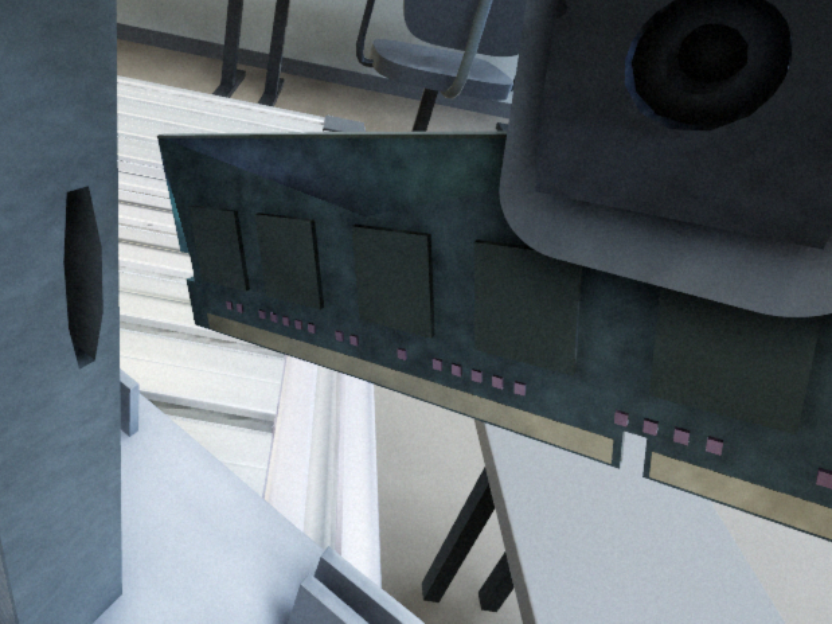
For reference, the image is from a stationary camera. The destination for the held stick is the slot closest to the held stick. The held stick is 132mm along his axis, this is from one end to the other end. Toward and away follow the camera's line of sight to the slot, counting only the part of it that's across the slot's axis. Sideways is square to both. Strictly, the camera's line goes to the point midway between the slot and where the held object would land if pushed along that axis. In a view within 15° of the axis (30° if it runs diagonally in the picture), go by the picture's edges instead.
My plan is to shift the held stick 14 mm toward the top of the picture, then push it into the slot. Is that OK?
No. That move goes the wrong way. Tilt the held stick's rear end 11.5 degrees toward the bottom of the picture and 17.6 degrees further from the camera, pivoting on its leading end. Shift the held stick 14 mm toward the bottom of the picture. Then guide it straight in.
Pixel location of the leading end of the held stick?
(180, 234)
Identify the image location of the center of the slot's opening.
(84, 285)
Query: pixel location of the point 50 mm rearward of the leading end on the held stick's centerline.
(506, 293)
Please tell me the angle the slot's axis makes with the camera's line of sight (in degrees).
47.7 degrees
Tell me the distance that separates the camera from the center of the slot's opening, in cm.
8.9 cm
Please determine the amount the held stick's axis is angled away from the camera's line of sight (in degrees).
37.9 degrees
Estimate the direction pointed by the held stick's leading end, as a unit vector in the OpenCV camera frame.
[-0.78, -0.12, 0.61]
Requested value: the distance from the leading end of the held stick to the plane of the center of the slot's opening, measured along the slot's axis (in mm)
8 mm
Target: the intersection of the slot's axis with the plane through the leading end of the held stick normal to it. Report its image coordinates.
(119, 311)
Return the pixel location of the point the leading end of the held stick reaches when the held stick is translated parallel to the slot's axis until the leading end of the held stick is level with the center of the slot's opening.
(144, 212)
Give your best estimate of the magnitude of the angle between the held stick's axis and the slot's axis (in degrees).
20.9 degrees
